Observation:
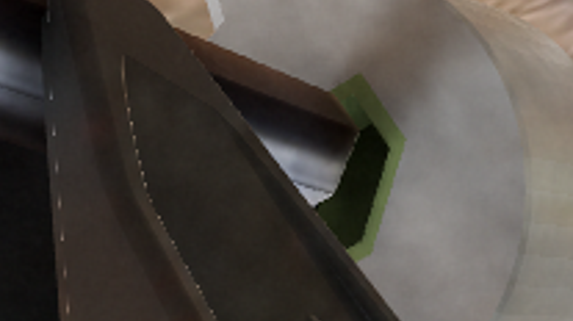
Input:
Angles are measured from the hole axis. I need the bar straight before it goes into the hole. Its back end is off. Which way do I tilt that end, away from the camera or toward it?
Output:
Toward the camera.

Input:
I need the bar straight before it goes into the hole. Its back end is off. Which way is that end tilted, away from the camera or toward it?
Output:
Away from the camera.

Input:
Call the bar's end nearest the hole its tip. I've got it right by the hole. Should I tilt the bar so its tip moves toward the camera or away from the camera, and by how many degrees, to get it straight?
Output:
Tip away from the camera, 3°

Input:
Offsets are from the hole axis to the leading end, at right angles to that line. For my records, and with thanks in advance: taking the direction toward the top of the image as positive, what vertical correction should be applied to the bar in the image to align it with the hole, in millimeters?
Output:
-2.5 mm

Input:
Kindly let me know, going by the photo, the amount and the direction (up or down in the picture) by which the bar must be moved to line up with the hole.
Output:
Down, 2.5 mm

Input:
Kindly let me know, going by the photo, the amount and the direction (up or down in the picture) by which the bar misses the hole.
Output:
Up, 2.5 mm

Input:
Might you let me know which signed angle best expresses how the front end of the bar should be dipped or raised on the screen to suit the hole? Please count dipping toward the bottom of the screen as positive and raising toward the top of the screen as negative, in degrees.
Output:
-6°
